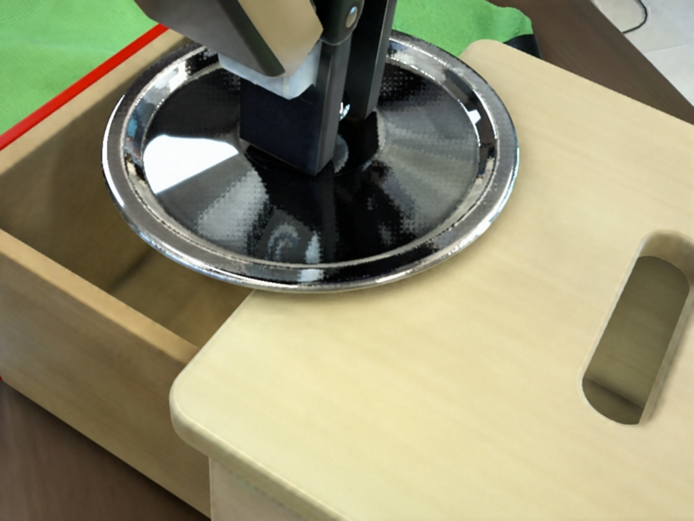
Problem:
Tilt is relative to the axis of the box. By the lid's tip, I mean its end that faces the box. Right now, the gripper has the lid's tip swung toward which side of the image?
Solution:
Right
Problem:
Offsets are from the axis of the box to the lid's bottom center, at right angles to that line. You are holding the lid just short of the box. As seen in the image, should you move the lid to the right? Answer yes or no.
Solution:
No
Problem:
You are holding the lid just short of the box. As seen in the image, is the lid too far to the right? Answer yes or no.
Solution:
Yes
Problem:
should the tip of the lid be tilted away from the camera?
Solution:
yes
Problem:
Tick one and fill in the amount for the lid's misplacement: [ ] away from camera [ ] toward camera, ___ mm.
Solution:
Toward camera, 2 mm
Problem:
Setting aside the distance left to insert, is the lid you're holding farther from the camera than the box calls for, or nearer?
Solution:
Nearer
